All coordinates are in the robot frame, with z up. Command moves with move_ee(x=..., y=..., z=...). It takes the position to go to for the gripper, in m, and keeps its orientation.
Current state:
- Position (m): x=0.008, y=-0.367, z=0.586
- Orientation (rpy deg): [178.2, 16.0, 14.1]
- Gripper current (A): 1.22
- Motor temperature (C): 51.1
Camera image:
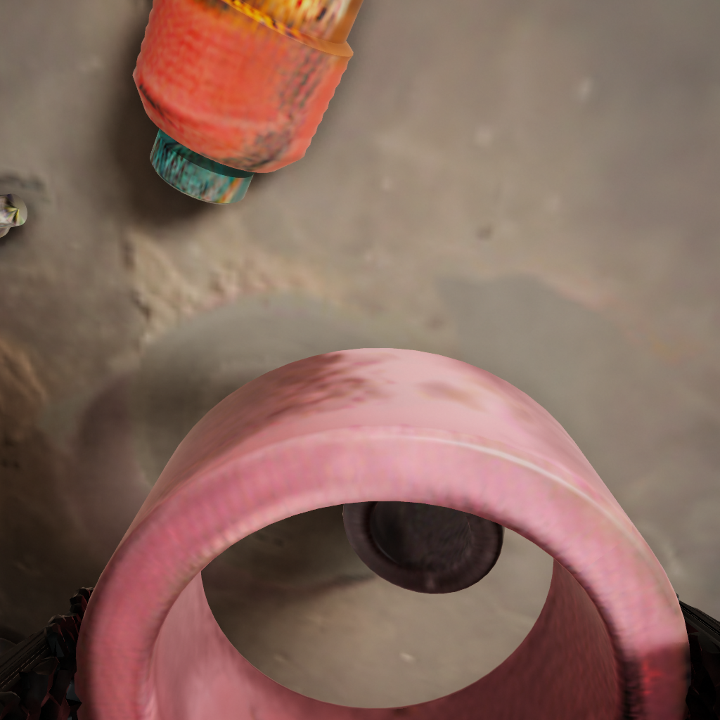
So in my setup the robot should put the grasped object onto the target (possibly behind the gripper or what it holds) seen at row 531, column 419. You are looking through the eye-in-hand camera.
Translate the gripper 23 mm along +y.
move_ee(x=0.008, y=-0.344, z=0.586)
